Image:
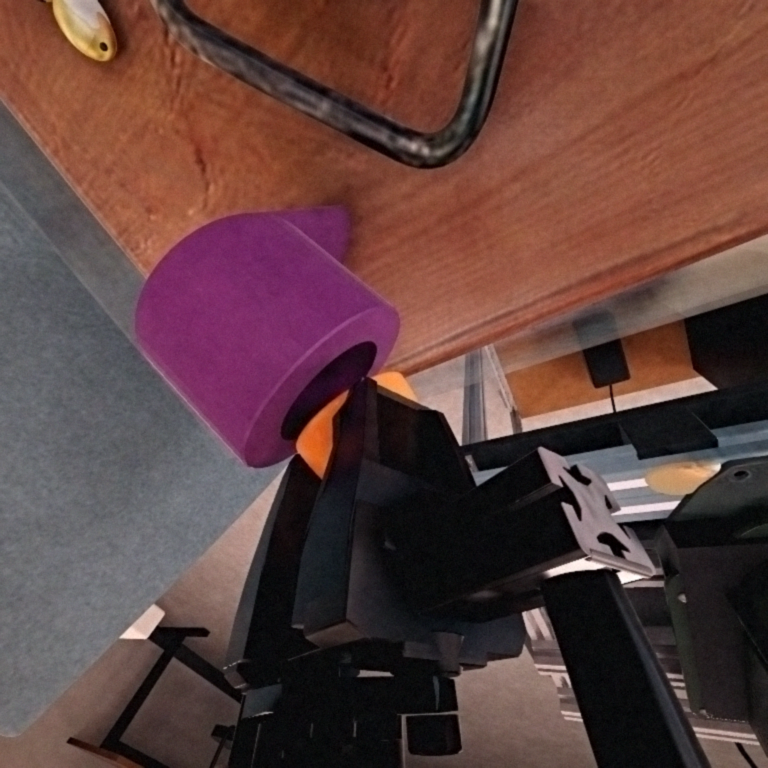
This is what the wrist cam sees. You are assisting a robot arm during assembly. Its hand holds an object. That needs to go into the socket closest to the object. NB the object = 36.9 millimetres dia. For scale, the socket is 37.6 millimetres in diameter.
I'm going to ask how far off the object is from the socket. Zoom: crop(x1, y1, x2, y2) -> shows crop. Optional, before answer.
crop(240, 310, 450, 520)
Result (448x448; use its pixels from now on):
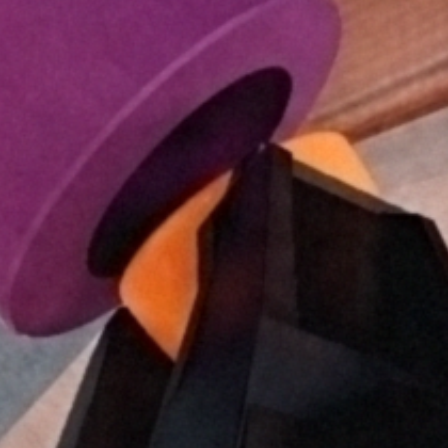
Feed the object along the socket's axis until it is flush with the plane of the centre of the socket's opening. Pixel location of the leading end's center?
(200, 180)
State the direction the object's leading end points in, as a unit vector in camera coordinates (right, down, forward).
[-0.59, -0.75, 0.30]
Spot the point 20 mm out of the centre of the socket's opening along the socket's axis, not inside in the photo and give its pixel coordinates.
(304, 275)
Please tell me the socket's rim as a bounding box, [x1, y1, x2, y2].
[87, 66, 291, 277]
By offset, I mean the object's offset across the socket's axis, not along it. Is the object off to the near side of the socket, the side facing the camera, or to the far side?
far
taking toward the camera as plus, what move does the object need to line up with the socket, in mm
+2.5 mm
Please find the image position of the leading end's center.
(233, 211)
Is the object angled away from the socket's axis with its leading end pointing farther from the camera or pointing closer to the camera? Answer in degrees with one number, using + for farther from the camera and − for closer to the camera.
5
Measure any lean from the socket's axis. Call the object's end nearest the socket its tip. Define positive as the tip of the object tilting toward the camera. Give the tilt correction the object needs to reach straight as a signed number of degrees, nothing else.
5
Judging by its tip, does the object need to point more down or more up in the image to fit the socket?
down
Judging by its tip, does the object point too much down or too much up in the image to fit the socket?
up
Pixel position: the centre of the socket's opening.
(198, 175)
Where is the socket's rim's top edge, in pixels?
(291, 78)
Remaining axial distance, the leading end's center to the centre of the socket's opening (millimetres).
6.5 mm
